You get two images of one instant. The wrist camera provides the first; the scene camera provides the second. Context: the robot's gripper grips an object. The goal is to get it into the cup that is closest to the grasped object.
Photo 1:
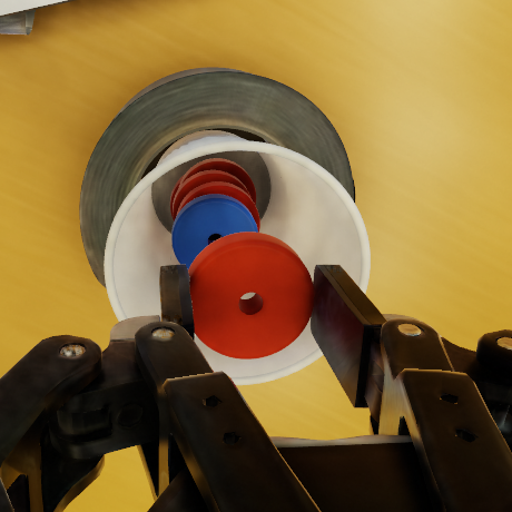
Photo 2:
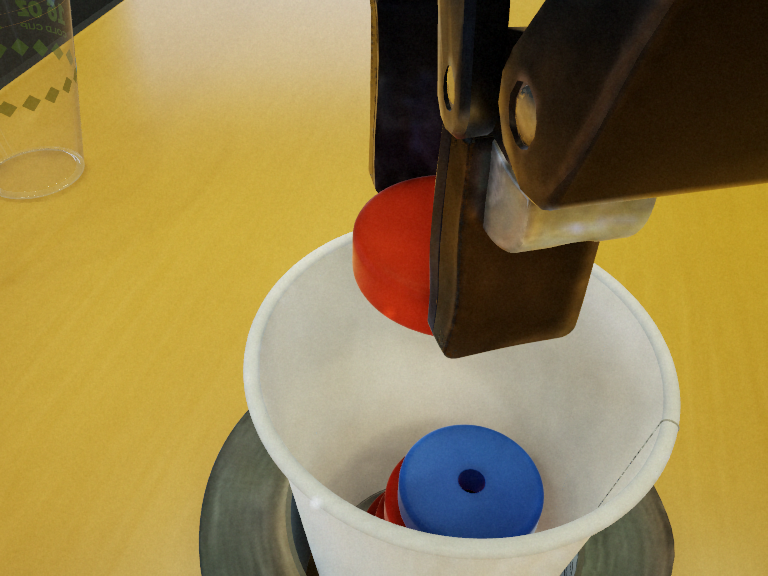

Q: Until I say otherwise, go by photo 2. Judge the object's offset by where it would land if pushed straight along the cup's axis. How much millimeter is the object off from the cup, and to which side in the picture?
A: 3.7 mm to the left
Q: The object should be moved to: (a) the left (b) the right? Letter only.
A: b
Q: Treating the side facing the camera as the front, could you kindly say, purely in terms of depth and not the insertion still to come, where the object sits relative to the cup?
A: In front of it
